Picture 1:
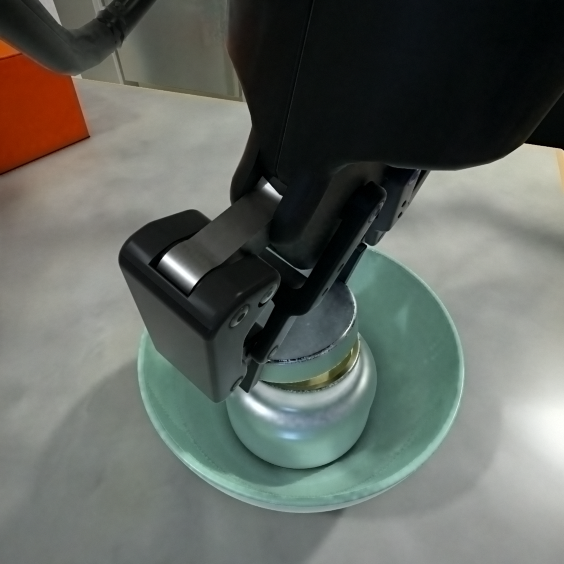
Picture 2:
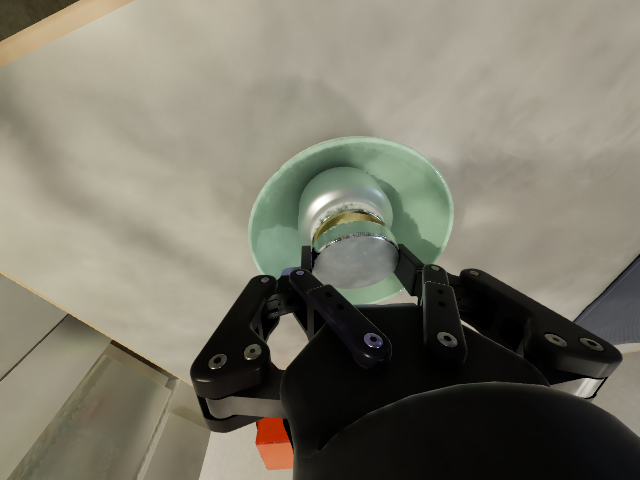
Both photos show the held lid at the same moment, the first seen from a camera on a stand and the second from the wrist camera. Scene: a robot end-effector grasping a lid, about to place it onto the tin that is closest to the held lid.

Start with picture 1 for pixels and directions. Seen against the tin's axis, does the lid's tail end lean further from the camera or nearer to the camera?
Further

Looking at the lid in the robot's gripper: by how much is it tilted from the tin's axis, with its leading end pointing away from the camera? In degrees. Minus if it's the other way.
-6

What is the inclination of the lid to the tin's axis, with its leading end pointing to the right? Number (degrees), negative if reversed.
8

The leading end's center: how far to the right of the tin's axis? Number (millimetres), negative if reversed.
-4.7

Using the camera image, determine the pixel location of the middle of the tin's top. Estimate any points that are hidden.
(299, 338)

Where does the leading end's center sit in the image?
(290, 328)

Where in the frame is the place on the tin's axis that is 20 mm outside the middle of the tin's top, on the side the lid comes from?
(301, 311)

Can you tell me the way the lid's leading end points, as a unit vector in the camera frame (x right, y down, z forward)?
[0.14, 0.76, 0.63]

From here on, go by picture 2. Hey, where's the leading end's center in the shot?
(353, 252)

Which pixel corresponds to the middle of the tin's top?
(350, 242)

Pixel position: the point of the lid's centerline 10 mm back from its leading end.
(355, 262)

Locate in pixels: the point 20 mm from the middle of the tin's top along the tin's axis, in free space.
(355, 260)

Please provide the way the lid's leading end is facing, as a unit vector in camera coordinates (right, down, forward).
[-0.05, -0.72, 0.70]

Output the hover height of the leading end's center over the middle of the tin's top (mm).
5.5 mm

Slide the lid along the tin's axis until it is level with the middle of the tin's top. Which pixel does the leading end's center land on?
(351, 247)

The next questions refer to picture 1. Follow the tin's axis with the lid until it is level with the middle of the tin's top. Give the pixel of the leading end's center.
(290, 335)
